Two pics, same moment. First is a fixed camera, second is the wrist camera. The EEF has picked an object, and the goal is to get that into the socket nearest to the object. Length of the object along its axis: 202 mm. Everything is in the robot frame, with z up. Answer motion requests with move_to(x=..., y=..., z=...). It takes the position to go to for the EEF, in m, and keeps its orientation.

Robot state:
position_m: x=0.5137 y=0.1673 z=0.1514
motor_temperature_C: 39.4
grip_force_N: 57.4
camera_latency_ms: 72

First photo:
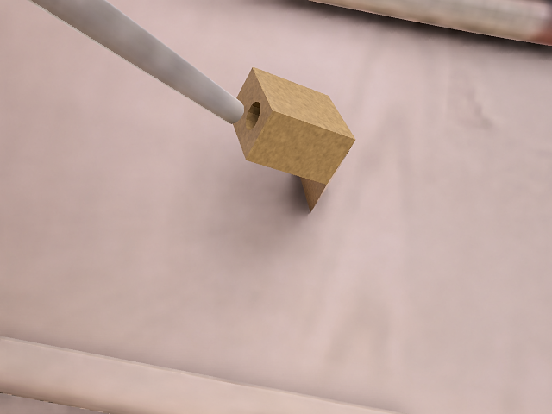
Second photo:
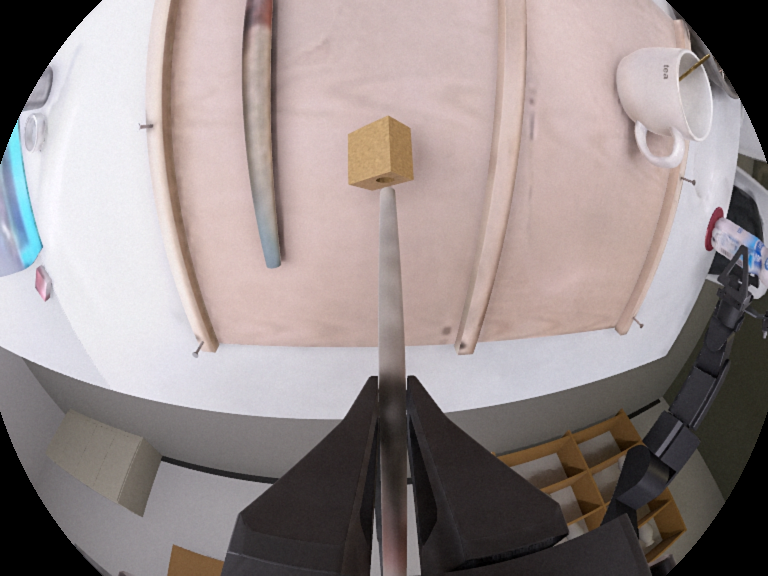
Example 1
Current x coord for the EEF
0.5137 m
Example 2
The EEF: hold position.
move_to(x=0.5137, y=0.1673, z=0.1514)
